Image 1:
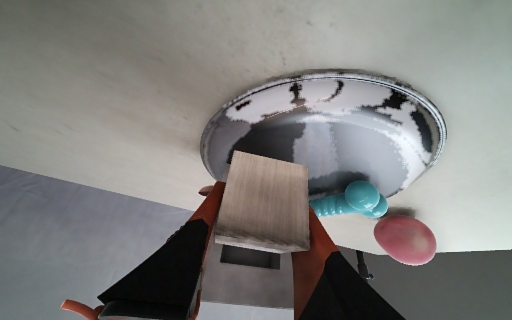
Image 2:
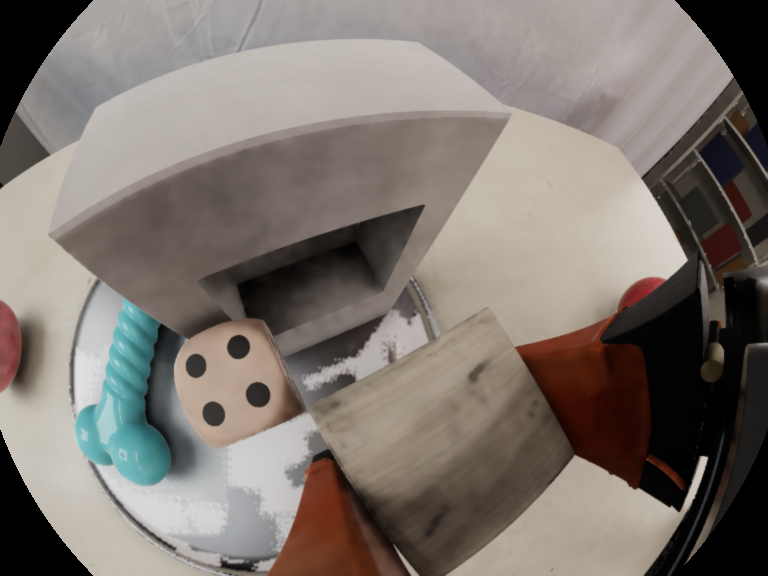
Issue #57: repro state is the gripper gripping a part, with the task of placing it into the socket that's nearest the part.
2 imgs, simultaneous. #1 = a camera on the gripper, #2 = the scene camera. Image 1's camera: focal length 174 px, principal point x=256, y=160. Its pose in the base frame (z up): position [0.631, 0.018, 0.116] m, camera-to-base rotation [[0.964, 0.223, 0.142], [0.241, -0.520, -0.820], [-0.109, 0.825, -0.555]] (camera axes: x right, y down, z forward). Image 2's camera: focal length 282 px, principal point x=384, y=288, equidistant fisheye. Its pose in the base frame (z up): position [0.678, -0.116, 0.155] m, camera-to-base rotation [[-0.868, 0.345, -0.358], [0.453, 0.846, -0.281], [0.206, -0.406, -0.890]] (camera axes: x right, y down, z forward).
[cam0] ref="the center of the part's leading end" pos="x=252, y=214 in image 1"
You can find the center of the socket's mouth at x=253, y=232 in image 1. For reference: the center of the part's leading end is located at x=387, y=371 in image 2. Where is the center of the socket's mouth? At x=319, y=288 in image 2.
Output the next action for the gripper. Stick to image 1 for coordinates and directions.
Swing the part's back end 2.7° right and 2.4° up in the image, pivoting on its leading end. Shift the part 7.7 mm right and 8.9 mm down in the image. Then slide it straight in.
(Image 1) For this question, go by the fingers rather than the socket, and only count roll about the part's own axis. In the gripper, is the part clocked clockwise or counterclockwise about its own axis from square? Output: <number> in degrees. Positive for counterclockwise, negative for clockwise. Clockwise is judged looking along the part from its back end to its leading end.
-0.9
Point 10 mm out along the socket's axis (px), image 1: x=256, y=230
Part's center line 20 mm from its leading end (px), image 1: x=257, y=207
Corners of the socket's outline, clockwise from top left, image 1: x=231, y=200, x=281, y=209, x=280, y=269, x=219, y=262
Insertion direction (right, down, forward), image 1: [-0.24, 0.52, 0.82]
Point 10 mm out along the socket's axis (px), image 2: x=334, y=320
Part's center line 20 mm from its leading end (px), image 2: x=422, y=430
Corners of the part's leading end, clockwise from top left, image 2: x=305, y=406, x=489, y=304, x=425, y=353, x=315, y=413
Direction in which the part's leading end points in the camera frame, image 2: [-0.50, -0.81, 0.31]
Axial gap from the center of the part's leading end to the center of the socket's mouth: 28.0 mm
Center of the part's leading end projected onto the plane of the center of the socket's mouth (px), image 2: x=345, y=288
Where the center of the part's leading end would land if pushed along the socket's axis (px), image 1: x=245, y=222
